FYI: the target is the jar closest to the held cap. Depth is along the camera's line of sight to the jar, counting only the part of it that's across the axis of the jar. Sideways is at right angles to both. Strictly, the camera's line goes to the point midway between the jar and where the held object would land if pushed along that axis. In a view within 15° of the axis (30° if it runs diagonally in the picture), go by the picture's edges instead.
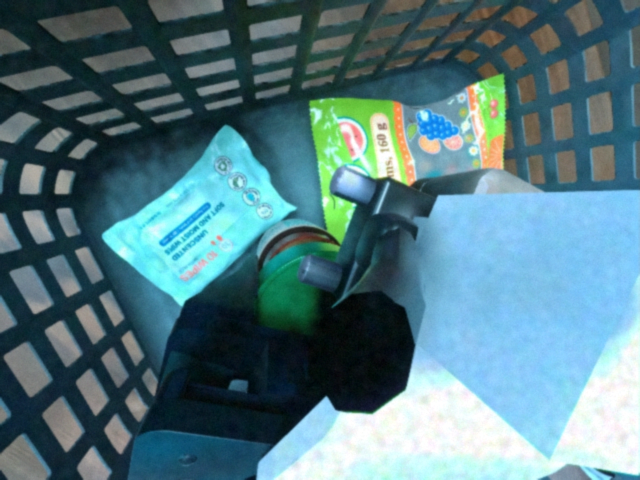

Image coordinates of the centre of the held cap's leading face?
(314, 306)

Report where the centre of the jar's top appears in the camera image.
(309, 281)

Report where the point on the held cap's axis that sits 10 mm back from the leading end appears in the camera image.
(318, 315)

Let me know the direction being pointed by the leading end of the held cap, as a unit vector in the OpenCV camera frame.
[-0.23, -0.16, 0.96]

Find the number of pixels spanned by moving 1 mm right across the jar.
1.6

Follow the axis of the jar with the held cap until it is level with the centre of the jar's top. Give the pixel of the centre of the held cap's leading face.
(303, 284)

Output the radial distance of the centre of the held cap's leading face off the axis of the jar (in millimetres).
4.4
